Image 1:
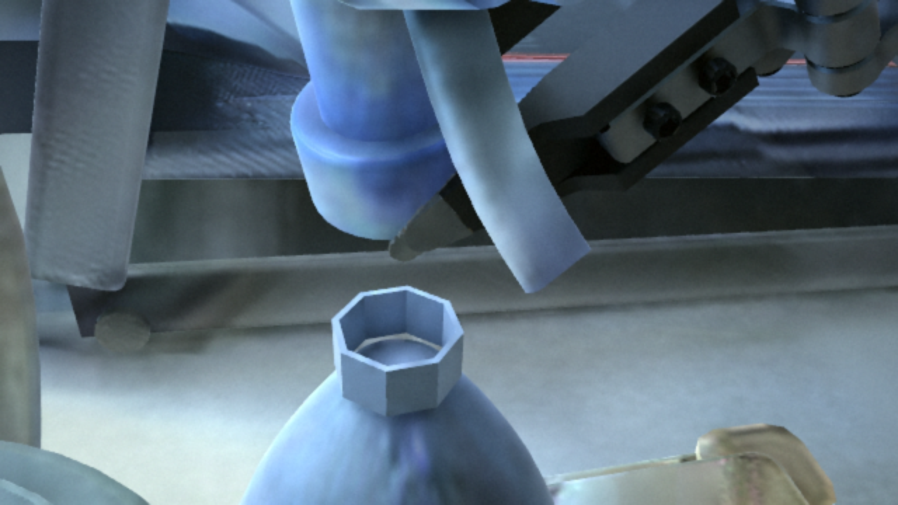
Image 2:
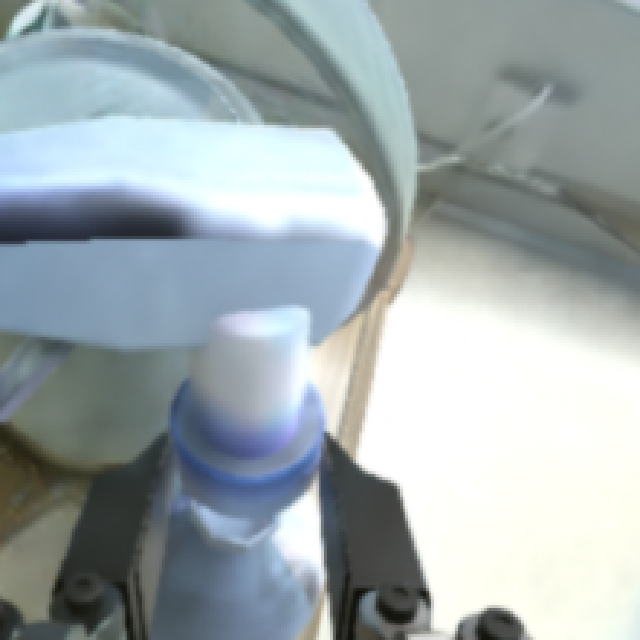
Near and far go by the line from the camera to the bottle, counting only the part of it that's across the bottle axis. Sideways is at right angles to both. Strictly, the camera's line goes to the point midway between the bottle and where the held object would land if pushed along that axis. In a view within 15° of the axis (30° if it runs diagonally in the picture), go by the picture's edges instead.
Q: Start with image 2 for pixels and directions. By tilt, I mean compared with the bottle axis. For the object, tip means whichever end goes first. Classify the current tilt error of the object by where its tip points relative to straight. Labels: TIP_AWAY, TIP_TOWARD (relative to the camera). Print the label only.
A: TIP_TOWARD
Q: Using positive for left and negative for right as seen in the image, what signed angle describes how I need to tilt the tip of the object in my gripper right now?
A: 11°
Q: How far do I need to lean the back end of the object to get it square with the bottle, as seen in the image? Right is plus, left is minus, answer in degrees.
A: 11°
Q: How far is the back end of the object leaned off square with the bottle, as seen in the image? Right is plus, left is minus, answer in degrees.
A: -11°
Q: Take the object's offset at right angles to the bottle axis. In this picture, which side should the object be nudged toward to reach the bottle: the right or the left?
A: It should be nudged toward the right.
